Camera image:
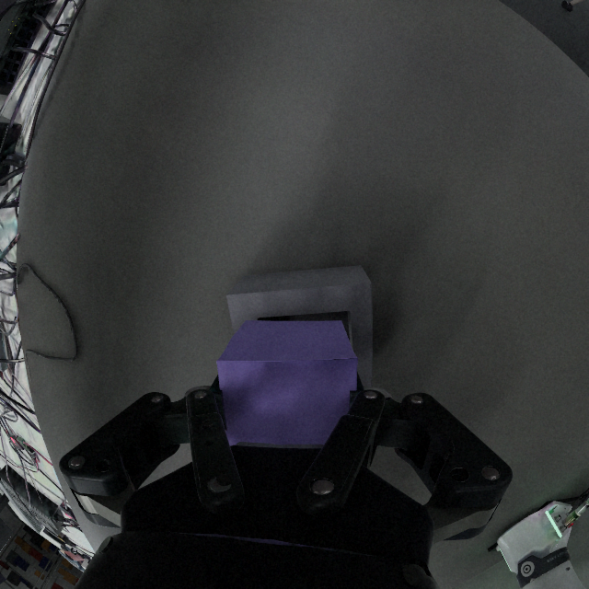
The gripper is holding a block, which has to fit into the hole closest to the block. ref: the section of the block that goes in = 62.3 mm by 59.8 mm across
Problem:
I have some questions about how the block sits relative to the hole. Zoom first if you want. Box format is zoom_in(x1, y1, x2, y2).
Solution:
zoom_in(160, 230, 410, 480)
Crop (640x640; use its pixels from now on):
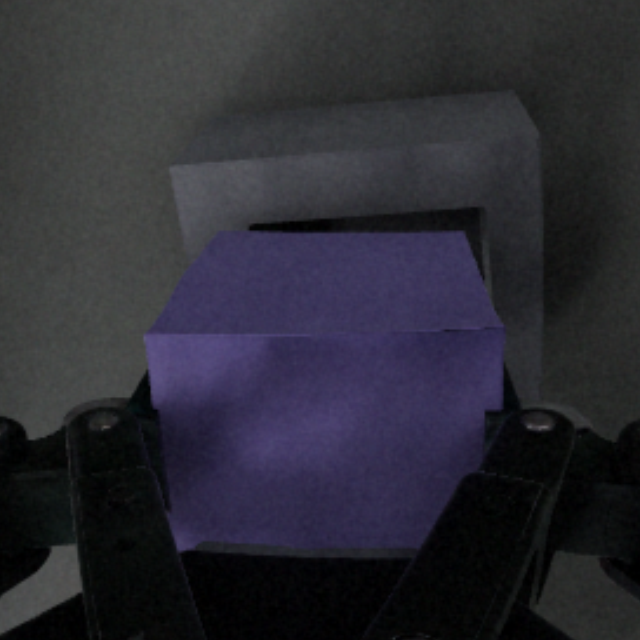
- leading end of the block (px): [343, 343]
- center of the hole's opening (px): [377, 317]
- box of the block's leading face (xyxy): [216, 229, 469, 443]
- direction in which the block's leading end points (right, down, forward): [0.05, -0.17, 0.98]
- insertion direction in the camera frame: [0.08, -0.32, 0.94]
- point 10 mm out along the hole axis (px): [375, 336]
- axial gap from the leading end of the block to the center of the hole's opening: 18 mm
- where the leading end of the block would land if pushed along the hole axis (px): [348, 308]

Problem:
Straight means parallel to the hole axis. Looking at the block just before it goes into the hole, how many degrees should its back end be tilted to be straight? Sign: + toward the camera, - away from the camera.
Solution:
-8.9°

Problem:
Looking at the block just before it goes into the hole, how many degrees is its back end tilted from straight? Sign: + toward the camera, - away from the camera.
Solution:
+8.9°

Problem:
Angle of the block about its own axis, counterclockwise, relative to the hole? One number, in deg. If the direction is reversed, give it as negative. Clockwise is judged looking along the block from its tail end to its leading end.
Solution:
-5.3

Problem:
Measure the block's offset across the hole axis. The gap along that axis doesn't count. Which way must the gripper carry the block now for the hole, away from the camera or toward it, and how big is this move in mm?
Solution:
Away from the camera, 2 mm.

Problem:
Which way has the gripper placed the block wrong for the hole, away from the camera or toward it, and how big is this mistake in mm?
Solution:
Toward the camera, 2 mm.
